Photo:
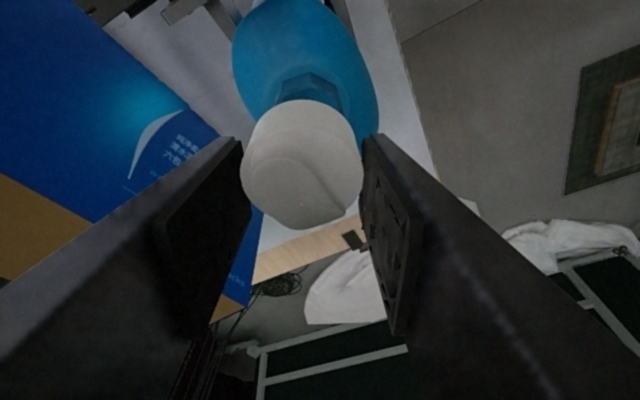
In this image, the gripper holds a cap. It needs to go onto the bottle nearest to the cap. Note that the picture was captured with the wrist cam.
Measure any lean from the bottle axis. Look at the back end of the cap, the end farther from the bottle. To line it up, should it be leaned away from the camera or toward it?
Toward it
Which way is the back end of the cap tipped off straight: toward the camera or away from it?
The back end is tipped away from the camera.
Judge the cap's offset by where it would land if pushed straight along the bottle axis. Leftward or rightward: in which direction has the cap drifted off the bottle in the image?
Leftward
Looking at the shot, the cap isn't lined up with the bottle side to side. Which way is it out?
Left
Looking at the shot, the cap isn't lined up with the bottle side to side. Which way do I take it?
Right
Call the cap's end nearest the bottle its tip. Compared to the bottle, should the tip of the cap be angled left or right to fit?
Left.
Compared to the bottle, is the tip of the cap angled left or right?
Right.
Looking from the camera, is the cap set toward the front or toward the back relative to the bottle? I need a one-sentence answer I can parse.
It is set toward the back.
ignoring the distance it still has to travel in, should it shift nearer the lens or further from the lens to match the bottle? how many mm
nearer the lens, 2 mm
